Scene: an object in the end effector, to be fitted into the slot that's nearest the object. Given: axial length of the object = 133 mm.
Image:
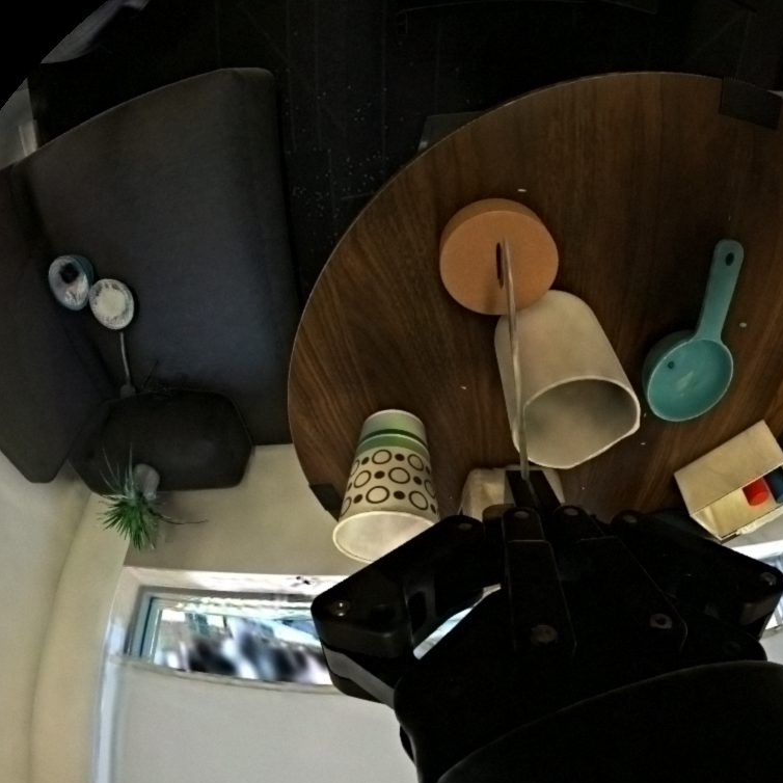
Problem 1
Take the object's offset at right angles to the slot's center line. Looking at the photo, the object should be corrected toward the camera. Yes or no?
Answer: No
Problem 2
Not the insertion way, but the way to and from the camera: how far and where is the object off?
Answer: 22 mm too close to the camera
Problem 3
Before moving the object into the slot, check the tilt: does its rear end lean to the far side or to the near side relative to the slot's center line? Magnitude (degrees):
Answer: 23 deg to the far side
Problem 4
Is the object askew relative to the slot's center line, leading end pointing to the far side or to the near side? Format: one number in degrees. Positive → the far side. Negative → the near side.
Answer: -23
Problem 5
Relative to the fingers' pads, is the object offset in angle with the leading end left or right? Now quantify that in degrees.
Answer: 2 deg left
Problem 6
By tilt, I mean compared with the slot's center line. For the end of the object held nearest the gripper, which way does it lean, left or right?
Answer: left
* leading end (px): (505, 256)
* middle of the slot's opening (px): (500, 266)
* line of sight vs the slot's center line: 26 deg
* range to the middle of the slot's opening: 25.9 cm
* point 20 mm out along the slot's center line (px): (504, 280)
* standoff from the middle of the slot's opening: 36 mm
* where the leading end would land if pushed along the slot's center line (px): (496, 232)
